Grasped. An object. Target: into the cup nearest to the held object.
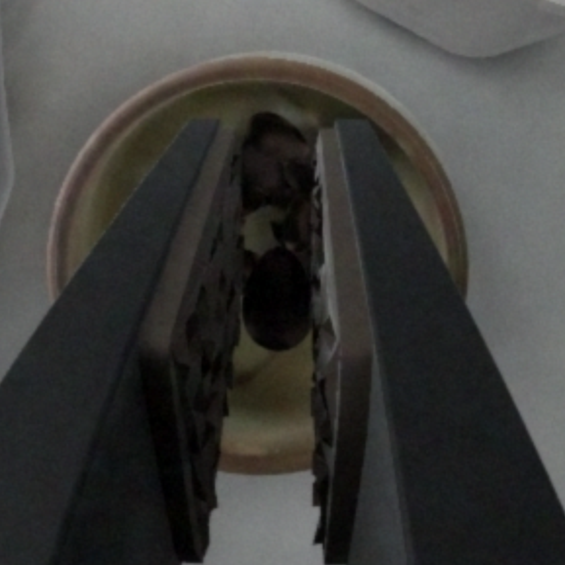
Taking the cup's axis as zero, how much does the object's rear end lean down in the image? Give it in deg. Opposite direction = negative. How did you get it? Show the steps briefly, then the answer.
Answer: Leading end at (278, 298)
10 mm back along its center line: (281, 300)
If it were straight, that would be at (275, 314)
The difference has a component of 13.2 px up in the image
At about 7.76 px/mm, that's 13.2 / 7.76 = 1.7 mm
Its rear end leans asin(1.7 / 10) = 10° that way, so its leading end points down in the image
So: -10
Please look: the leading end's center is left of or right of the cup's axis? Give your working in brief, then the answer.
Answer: Leading end at (278, 298), cup at (251, 278)
Gap along the axis ≈ 3.6 mm
Pushed straight in, it lands at (279, 293)
Its miss has a component of 28.5 px right
Scale that way ≈ 6.77 px/mm
Offset = 28.5 / 6.77 = 4.2 mm
So: Right
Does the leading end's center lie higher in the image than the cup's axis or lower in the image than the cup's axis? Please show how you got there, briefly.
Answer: Leading end at (278, 298), cup at (251, 278)
Gap along the axis ≈ 3.6 mm
Pushed straight in, it lands at (279, 293)
Its miss has a component of 15.0 px down in the image
Scale that way ≈ 6.68 px/mm
Offset = 15.0 / 6.68 = 2.2 mm
So: Lower
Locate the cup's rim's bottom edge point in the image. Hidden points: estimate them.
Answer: (253, 464)
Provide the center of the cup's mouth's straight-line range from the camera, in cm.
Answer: 9.1 cm
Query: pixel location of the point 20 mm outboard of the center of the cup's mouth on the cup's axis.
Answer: (236, 307)
